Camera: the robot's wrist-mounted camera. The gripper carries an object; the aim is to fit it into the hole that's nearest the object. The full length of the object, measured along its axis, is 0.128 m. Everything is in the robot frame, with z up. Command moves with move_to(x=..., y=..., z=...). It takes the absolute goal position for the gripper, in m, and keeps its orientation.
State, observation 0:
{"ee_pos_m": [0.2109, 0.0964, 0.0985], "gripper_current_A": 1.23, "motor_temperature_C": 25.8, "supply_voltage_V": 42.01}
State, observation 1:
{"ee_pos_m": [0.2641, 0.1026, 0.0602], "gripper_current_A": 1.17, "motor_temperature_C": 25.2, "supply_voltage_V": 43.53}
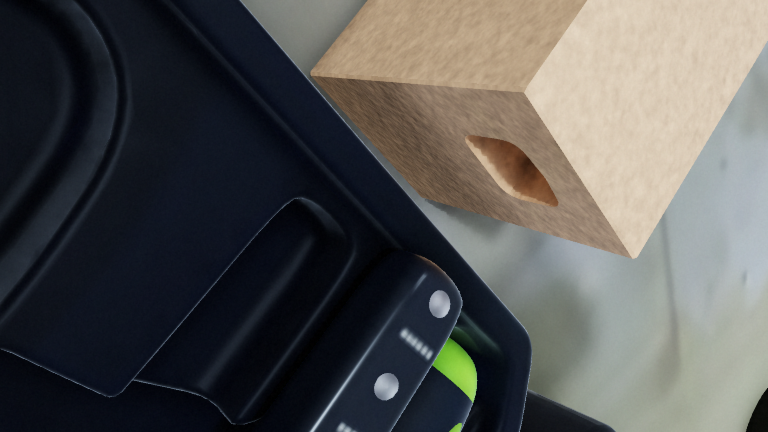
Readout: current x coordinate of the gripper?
0.2641 m
